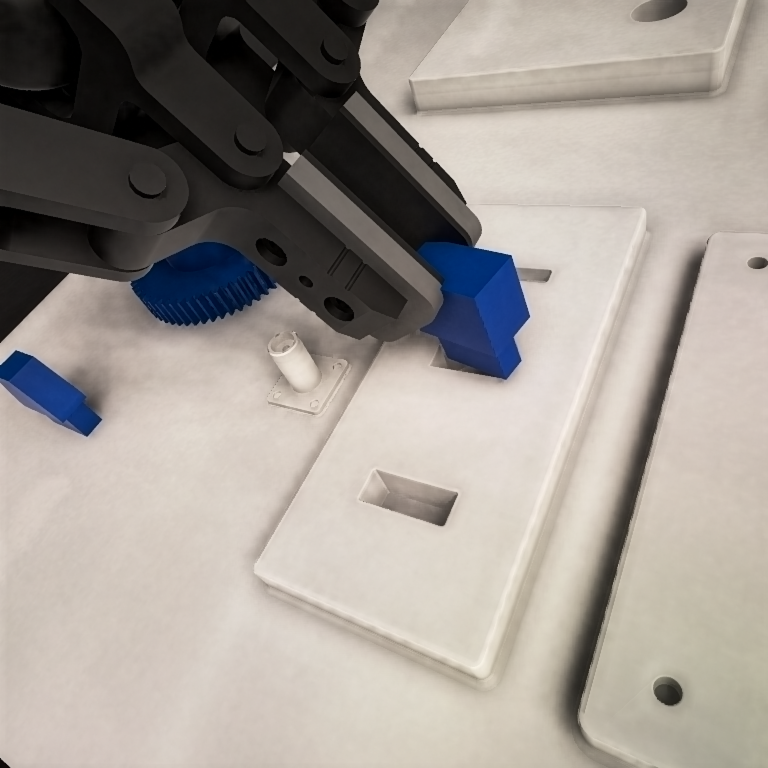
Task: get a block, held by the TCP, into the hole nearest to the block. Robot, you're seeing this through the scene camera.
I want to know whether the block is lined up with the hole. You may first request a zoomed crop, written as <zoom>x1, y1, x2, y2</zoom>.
<zoom>360, 170, 600, 410</zoom>
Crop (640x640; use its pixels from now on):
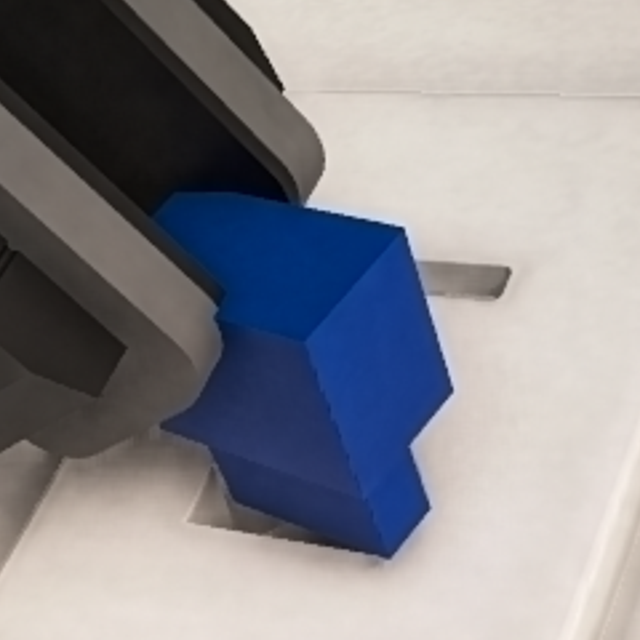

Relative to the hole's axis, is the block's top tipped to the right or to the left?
Left

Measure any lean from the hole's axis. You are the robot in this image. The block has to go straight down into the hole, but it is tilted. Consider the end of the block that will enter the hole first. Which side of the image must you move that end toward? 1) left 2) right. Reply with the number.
1

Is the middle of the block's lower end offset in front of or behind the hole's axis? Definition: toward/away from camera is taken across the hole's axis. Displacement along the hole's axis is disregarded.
In front

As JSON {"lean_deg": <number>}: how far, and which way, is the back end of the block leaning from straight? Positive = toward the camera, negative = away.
{"lean_deg": -3}

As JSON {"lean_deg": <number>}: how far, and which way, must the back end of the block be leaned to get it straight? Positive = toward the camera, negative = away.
{"lean_deg": 3}

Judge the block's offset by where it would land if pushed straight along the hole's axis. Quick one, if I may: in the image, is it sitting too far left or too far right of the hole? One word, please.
right

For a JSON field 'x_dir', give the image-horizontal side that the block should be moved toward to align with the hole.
left

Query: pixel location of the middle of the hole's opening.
(302, 493)

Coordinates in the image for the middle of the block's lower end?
(336, 496)

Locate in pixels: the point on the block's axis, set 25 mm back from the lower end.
(244, 268)

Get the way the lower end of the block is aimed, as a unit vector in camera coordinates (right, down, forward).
[0.38, 0.63, 0.67]

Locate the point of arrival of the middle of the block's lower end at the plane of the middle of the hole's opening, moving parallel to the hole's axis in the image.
(338, 505)
